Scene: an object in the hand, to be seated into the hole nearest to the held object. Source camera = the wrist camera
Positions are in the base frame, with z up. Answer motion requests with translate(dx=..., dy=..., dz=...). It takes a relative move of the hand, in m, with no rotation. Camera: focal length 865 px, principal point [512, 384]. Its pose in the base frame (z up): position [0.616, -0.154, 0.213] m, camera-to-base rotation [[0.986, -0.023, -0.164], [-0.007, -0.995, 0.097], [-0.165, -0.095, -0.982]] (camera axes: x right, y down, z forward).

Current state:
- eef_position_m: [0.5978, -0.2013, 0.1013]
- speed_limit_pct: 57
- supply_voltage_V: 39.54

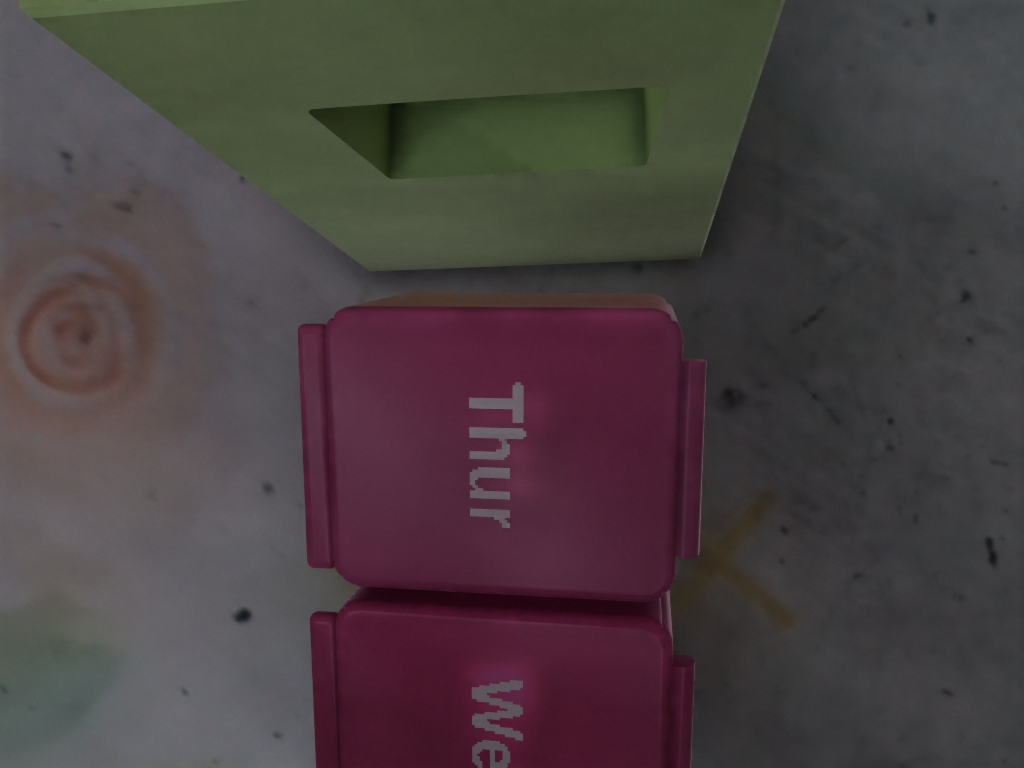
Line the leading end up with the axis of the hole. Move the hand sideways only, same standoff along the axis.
translate(dx=-0.0035, dy=0.0000, dz=-0.0114)
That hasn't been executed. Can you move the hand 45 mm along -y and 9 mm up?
translate(dx=0.0000, dy=-0.0450, dz=0.0090)
